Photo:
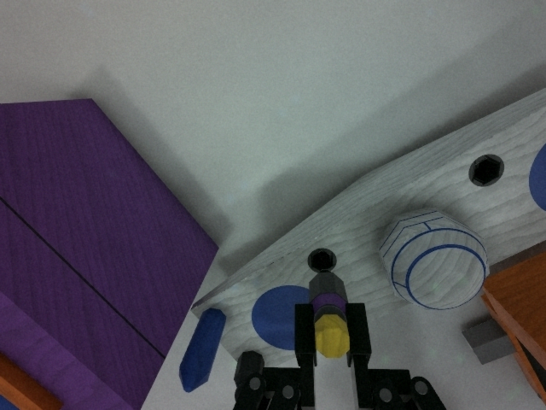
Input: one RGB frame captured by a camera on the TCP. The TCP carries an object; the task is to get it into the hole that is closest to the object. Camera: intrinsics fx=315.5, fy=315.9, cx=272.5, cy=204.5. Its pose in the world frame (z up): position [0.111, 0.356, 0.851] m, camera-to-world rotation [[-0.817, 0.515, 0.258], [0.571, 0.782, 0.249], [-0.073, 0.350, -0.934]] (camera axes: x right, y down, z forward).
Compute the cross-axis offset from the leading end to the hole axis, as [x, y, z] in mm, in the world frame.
[-0.5, -2.2, 0.0]
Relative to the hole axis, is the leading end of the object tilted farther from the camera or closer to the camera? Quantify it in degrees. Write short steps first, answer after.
If it were straight, the object would be seen about 33° from end-on
It's seen about 23° from end-on
Its tail end leans 33 - 23 = 10° closer to the camera, so its leading end points farther from the camera
So: Farther, 10°
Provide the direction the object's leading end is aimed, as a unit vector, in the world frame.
[0.06, 0.17, -0.98]
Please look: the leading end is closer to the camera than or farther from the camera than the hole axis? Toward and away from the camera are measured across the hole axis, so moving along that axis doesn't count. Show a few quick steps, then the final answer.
Leading end at (325, 275), hole at (322, 260)
Gap along the axis ≈ 8.9 mm
Pushed straight in, it lands at (323, 264)
Its miss has a component of 4.0 px farther from the camera
Scale that way ≈ 1.81 px/mm
Offset = 4.0 / 1.81 = 2.2 mm
So: Farther
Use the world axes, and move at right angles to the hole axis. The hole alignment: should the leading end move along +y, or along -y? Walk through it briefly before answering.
Move right ≈ -0.4 mm, along [-0.91, 0.42, 0.00]
Move farther from the camera ≈ -2.2 mm, along [0.42, 0.91, 0.00]
y: -0.4 × 0.42 + -2.2 × 0.91 = -2.2 mm
So: -y
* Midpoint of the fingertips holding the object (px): (328, 305)
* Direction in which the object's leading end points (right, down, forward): [0.12, -0.18, 0.98]
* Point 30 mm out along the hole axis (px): (327, 300)
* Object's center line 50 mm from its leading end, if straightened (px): (337, 364)
